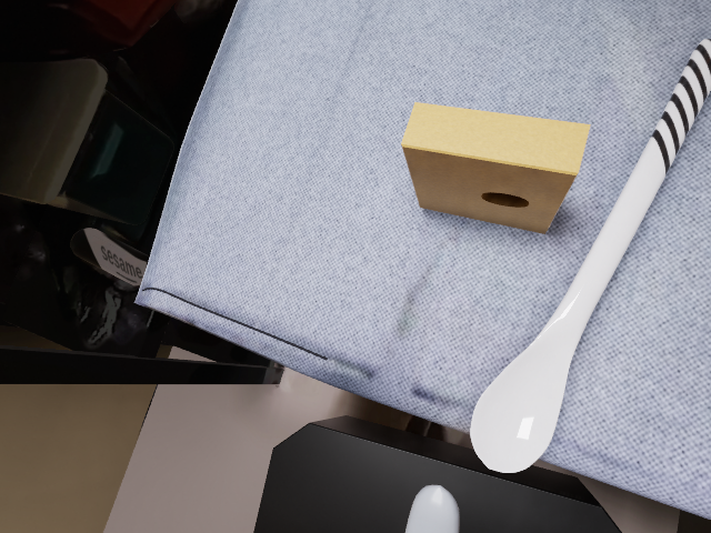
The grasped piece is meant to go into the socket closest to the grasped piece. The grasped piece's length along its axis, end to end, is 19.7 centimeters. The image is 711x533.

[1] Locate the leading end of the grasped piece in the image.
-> (440, 486)
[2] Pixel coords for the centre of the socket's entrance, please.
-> (504, 200)
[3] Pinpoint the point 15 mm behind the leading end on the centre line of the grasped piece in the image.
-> (433, 525)
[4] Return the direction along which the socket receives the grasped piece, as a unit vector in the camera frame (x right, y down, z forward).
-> [0.31, -0.94, 0.16]
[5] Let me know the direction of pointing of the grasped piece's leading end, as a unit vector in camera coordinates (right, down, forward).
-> [0.10, -0.97, -0.21]
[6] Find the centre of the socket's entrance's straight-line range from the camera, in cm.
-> 16.2 cm
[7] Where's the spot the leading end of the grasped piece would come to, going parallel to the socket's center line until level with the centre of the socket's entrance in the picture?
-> (518, 200)
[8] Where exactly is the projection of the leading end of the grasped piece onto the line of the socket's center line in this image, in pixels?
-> (426, 478)
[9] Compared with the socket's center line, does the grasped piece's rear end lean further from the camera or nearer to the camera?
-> further
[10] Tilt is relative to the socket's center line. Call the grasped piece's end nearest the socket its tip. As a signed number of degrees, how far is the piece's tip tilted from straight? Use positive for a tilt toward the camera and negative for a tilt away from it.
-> +24°
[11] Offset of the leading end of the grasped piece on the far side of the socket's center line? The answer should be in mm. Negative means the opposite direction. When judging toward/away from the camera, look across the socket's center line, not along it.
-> -1.6
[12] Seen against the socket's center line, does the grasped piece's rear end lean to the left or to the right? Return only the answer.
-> right
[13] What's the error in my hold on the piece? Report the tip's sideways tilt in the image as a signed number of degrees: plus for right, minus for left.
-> -5°
